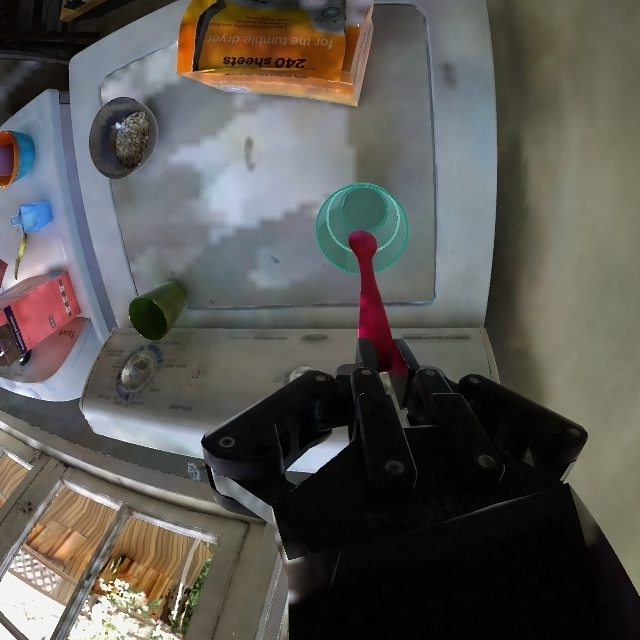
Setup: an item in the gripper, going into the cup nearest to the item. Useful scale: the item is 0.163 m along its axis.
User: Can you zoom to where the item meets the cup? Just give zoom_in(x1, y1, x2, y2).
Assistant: zoom_in(290, 150, 470, 330)
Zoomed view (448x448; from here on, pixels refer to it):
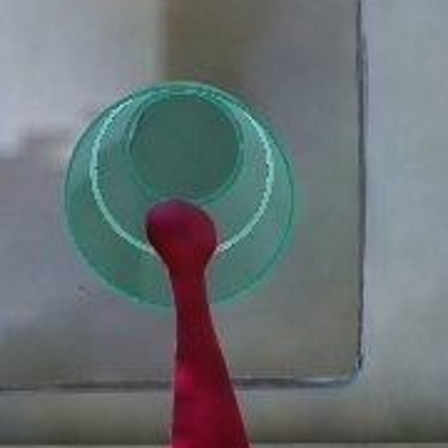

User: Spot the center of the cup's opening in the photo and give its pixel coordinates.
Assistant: (178, 200)

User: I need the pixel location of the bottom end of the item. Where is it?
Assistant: (178, 201)

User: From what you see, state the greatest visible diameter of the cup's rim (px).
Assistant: 222 px

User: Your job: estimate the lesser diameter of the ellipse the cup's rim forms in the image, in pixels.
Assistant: 213 px

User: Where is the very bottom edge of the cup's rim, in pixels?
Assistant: (174, 305)

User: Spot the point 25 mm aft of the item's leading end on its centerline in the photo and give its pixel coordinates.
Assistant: (182, 233)

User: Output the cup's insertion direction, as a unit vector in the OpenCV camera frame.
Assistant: [0.15, -0.47, 0.87]

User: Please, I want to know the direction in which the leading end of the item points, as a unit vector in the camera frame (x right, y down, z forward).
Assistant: [0.05, -0.67, 0.74]

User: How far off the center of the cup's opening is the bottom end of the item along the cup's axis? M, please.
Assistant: Can't tell exactly from nearly end-on: about 0.000 to 0.019 m. A side view would help.

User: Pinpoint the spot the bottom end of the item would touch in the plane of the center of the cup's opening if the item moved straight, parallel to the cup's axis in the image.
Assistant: (178, 200)

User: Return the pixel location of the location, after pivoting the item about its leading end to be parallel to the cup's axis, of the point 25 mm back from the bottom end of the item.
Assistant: (176, 216)

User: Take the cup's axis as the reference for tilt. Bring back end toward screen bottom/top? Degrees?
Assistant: Toward screen top, 14°

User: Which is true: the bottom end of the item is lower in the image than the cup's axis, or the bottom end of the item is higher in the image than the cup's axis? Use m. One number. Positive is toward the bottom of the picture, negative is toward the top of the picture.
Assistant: 0.000

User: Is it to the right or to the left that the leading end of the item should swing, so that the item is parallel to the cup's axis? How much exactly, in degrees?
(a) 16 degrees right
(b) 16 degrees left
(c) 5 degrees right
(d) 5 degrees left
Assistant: c

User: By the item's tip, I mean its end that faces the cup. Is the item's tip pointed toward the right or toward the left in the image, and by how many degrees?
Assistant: Toward the left, 5°

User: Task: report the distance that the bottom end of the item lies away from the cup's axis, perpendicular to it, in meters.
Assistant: 0.000 m
